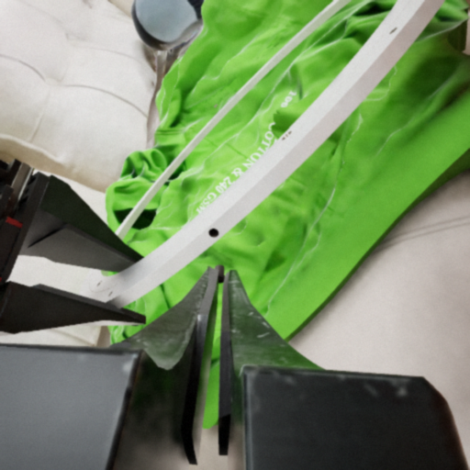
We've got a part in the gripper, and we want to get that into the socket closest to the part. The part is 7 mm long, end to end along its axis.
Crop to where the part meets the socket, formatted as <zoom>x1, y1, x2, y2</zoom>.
<zoom>170, 210, 270, 310</zoom>
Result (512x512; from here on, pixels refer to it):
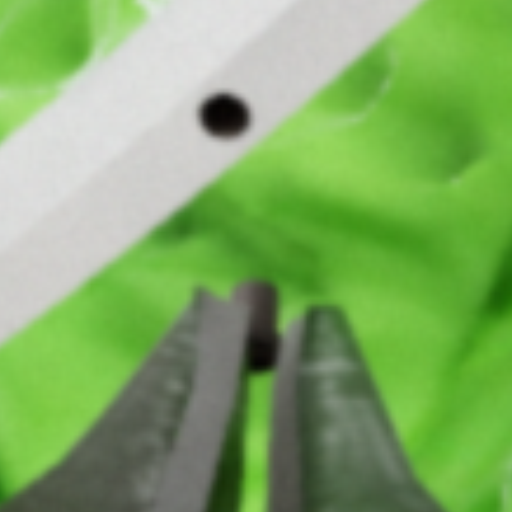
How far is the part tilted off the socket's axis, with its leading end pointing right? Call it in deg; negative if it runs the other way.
-5
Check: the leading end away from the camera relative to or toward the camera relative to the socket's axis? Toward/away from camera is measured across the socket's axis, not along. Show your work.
Leading end at [254, 296], socket at [225, 116]
Gap along the axis ≈ 9.1 mm
Pushed straight in, it lands at [262, 238]
Its miss has a component of 113.9 px away from the camera
Scale that way ≈ 9.85 px/mm
Offset = 113.9 / 9.85 = 11.6 mm
Answer: away
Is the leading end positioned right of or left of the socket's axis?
right
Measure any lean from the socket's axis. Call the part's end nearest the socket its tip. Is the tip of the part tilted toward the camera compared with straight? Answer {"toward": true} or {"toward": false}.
{"toward": true}
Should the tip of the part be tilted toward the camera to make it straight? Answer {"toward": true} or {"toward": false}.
{"toward": false}
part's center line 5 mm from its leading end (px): [254, 339]
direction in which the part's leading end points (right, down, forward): [-0.02, -0.63, 0.77]
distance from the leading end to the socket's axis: 12.6 mm
